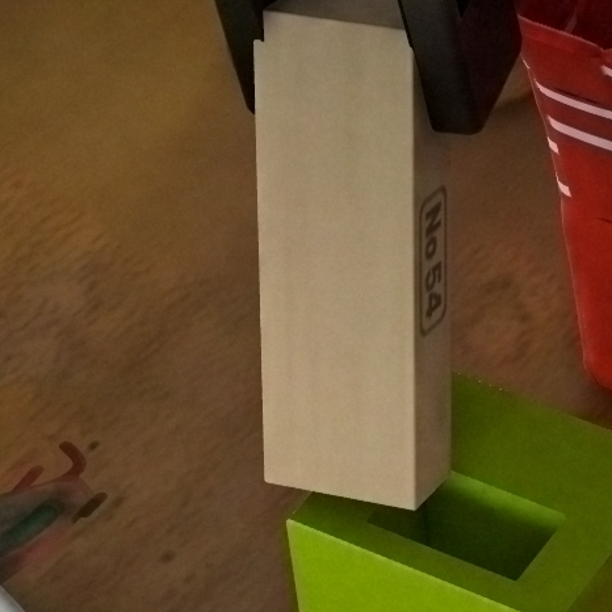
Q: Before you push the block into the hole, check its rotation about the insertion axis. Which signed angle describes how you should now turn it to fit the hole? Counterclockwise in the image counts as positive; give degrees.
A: -9°
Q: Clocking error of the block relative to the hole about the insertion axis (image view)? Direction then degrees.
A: CCW 9 deg
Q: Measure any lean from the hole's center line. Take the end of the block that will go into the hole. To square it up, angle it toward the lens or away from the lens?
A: Away from the lens
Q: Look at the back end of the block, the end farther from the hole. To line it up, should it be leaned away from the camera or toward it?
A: Toward it
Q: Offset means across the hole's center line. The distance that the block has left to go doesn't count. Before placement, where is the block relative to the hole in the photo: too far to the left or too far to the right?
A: It's too far to the left.
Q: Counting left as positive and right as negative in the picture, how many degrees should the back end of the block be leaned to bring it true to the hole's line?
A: 5°
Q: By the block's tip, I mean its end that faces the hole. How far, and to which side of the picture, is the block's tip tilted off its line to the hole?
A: 5° to the left
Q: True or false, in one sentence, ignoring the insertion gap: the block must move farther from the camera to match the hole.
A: False, it must not move farther from the camera.
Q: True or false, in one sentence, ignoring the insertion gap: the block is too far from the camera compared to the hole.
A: True, it is too far from the camera.
